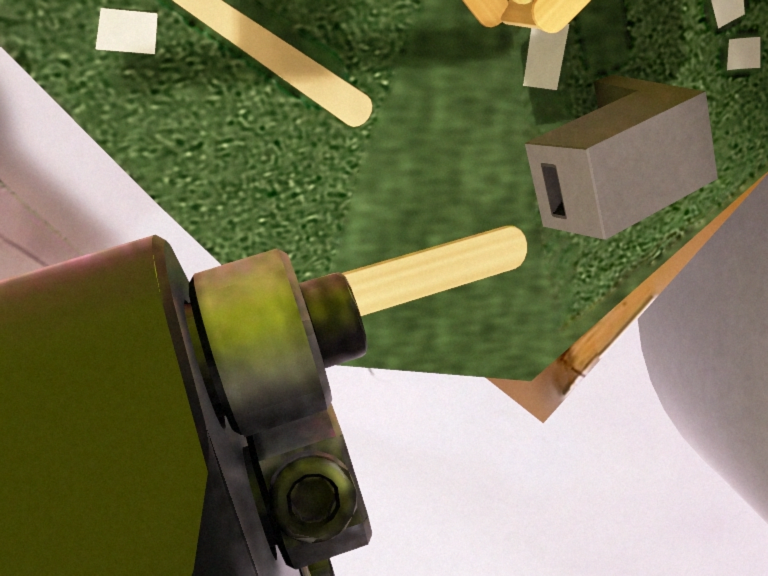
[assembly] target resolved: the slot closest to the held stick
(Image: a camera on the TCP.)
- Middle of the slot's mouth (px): [553, 191]
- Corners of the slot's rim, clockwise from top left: [541, 165], [555, 167], [565, 216], [552, 213]
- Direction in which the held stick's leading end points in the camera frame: [0.90, -0.27, 0.33]
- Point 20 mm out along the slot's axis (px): [491, 222]
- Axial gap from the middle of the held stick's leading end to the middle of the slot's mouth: 25.1 mm
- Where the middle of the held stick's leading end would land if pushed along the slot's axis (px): [607, 200]
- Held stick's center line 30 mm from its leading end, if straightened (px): [415, 300]

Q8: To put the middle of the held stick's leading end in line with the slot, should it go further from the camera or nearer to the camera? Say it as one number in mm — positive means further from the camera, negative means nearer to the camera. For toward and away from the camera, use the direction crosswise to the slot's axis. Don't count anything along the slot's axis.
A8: 16.9

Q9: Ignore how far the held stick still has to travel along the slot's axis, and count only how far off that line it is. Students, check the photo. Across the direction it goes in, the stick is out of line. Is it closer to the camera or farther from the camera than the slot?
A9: Closer

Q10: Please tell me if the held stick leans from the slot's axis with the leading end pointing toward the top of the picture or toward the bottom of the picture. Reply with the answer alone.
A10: Down

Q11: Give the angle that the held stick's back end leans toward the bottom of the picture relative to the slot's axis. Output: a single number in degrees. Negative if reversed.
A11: -10

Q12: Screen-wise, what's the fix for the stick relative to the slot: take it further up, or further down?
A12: Take it further up on the screen.

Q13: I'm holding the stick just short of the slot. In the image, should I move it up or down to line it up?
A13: up

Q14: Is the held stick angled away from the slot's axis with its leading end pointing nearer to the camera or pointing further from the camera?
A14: Nearer

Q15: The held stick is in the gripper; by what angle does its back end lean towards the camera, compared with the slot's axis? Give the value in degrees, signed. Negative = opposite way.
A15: -3
